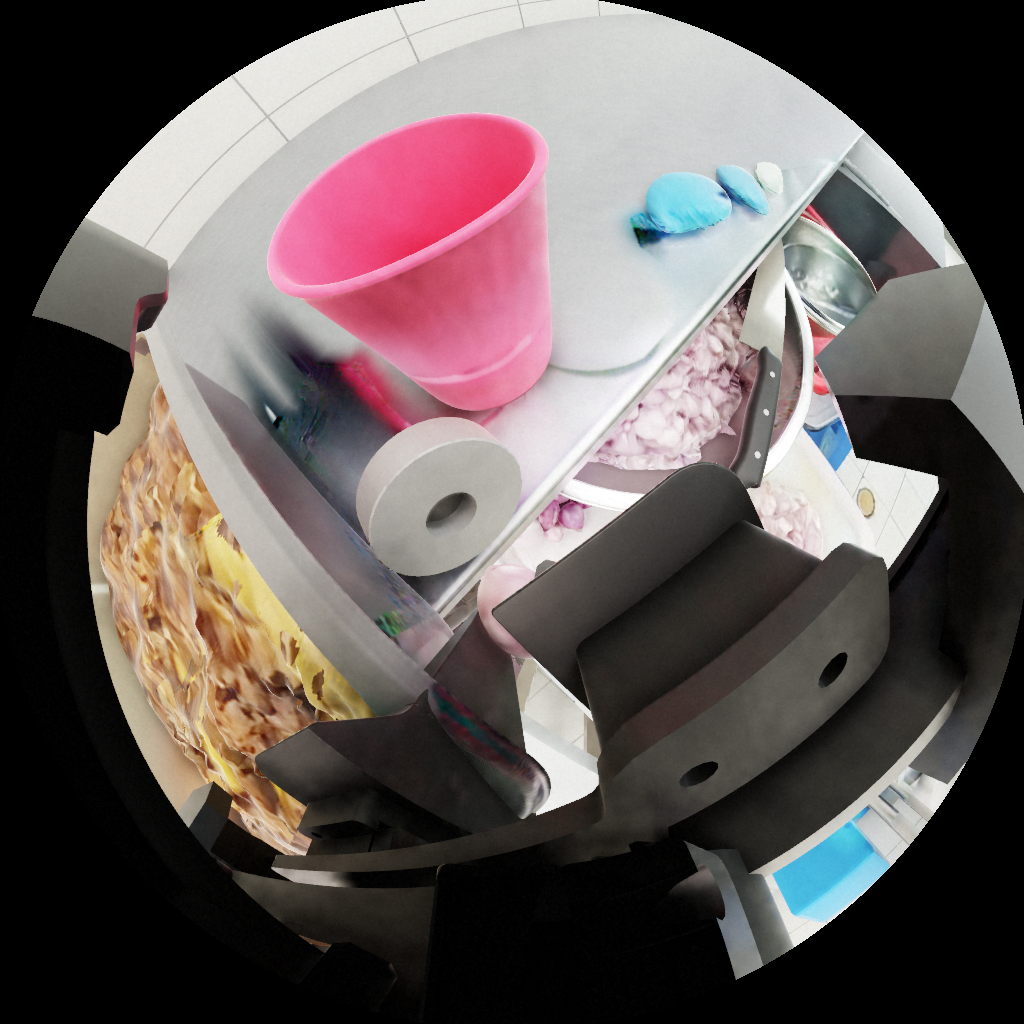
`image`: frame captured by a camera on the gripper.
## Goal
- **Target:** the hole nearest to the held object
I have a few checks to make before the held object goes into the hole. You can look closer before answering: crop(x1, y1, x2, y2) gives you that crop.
crop(360, 440, 540, 620)
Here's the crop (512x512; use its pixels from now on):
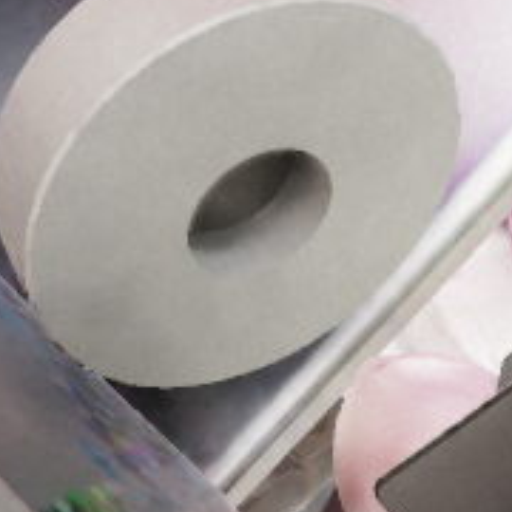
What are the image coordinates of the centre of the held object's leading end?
(371, 366)
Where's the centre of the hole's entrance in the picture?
(261, 215)
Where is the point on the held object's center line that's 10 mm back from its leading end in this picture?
(414, 426)
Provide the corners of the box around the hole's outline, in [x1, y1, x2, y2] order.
[187, 149, 332, 277]
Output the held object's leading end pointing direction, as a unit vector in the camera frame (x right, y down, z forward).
[-0.50, -0.55, 0.67]
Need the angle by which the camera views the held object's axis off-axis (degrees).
53 degrees
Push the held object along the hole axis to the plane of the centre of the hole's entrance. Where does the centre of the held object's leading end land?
(260, 218)
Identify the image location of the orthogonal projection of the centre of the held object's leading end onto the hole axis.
(373, 364)
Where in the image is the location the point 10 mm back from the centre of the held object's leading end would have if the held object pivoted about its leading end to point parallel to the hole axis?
(419, 428)
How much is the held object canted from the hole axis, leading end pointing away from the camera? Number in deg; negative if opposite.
+7
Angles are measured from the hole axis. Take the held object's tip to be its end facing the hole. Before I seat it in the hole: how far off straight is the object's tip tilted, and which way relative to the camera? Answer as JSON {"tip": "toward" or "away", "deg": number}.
{"tip": "away", "deg": 7}
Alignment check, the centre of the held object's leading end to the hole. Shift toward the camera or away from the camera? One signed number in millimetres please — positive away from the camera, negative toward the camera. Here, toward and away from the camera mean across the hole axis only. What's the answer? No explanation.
0
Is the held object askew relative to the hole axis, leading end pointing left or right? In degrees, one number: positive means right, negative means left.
+2
